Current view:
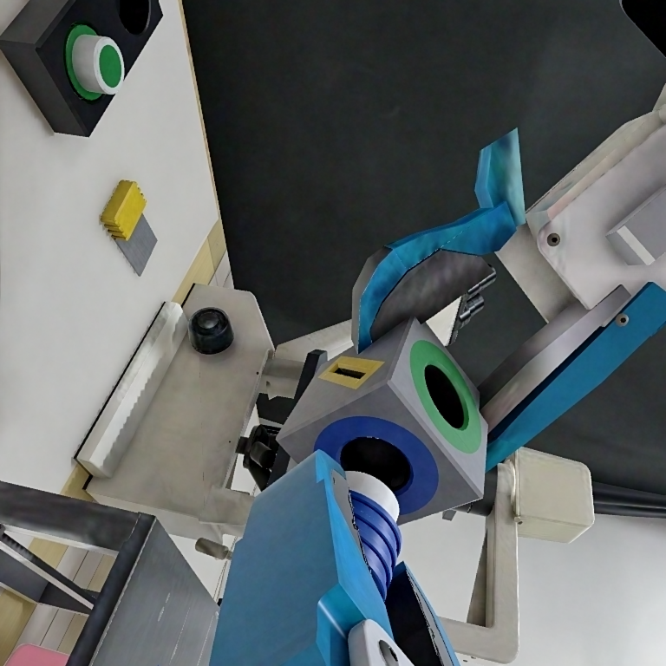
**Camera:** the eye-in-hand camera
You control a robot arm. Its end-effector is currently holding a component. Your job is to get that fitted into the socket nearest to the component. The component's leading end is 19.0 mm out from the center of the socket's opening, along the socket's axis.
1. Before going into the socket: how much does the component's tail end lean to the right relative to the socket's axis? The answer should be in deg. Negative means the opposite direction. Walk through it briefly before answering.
Leading end at (362,498)
10 mm back along its center line: (354,516)
If it were straight, that would be at (356,517)
The difference has a component of 1.6 px to the left
At about 2.51 px/mm, that's 1.6 / 2.51 = 0.6 mm
Its tail end leans asin(0.6 / 10) = 3° that way, so its leading end points to the right
Answer: -3
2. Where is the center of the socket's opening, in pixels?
(373,468)
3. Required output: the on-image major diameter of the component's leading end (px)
77 px
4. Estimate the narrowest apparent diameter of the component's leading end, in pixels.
50 px
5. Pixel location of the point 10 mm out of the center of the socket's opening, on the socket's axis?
(368,484)
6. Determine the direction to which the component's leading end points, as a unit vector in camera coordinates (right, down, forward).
[0.37, -0.47, 0.80]
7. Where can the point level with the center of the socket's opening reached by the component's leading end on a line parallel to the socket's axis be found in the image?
(373,467)
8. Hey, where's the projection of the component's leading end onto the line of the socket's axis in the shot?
(363,499)
